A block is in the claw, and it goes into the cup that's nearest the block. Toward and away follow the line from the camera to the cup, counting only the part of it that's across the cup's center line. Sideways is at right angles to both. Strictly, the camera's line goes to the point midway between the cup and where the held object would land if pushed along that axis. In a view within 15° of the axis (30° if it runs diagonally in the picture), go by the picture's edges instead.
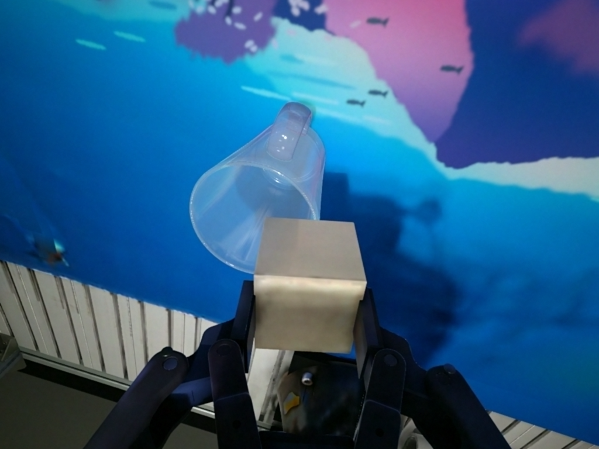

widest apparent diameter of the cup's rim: 129 px
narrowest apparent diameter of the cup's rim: 101 px
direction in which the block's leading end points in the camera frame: [0.02, -0.55, 0.84]
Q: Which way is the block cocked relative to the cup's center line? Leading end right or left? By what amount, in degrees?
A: left, 9.3°
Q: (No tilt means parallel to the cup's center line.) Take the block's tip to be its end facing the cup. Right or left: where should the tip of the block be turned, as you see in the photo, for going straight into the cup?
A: right
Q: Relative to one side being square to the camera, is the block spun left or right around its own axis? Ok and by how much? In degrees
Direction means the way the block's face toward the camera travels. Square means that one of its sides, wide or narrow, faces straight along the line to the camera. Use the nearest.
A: right, 4.3°
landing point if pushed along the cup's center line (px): [312, 232]
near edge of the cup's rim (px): [270, 171]
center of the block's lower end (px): [306, 254]
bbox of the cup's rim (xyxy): [191, 165, 314, 273]
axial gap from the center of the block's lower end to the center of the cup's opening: 24.1 mm
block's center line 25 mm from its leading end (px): [306, 283]
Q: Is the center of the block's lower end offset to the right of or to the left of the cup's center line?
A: right
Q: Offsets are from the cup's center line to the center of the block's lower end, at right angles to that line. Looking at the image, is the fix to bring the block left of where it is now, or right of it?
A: The fix is to bring it left.
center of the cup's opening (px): [252, 224]
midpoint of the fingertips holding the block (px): [306, 292]
